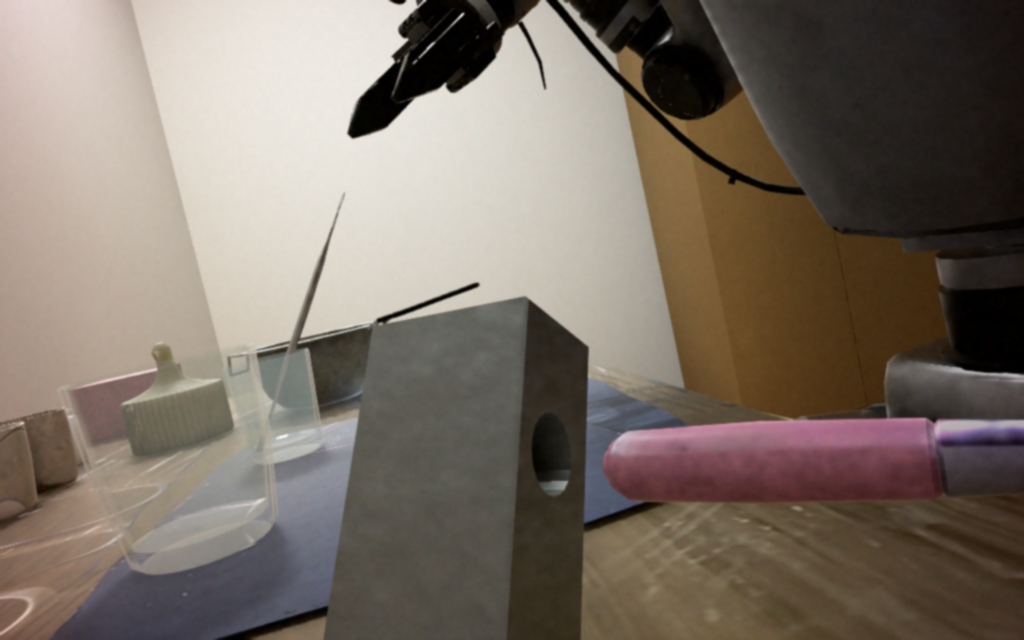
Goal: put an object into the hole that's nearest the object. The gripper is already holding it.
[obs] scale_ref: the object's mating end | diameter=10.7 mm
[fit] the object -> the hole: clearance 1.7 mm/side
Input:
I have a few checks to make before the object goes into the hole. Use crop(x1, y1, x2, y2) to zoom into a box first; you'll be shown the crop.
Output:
crop(440, 170, 910, 640)
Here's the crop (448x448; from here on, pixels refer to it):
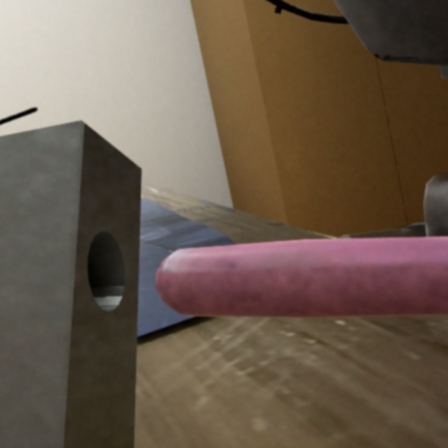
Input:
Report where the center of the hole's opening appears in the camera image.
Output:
(106, 270)
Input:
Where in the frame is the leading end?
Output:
(160, 282)
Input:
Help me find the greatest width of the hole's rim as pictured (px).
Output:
80
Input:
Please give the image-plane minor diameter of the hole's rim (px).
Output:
37
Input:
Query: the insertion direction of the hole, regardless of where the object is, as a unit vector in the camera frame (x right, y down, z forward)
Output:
[-0.86, 0.15, 0.49]
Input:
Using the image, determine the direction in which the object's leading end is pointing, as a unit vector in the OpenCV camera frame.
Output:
[-0.86, 0.12, 0.50]
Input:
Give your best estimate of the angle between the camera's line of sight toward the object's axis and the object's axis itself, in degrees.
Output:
67
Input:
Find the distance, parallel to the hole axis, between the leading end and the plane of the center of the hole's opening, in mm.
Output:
13.1 mm
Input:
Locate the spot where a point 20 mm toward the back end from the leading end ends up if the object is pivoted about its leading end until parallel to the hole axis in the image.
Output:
(286, 275)
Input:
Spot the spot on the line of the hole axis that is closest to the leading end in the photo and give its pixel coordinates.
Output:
(175, 265)
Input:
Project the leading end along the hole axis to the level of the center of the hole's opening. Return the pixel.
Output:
(89, 286)
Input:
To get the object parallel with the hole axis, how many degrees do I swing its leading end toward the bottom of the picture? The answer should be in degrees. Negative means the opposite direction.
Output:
2
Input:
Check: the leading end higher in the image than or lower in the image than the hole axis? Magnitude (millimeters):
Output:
2.5 mm lower
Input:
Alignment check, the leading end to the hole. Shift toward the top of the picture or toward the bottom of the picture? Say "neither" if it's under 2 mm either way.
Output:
Up
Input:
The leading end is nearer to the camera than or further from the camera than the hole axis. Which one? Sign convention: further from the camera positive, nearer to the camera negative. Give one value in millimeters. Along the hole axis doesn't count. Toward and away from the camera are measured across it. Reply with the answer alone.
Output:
-6.6
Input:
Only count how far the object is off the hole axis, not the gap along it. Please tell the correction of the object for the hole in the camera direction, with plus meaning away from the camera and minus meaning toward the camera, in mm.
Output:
+6.6 mm
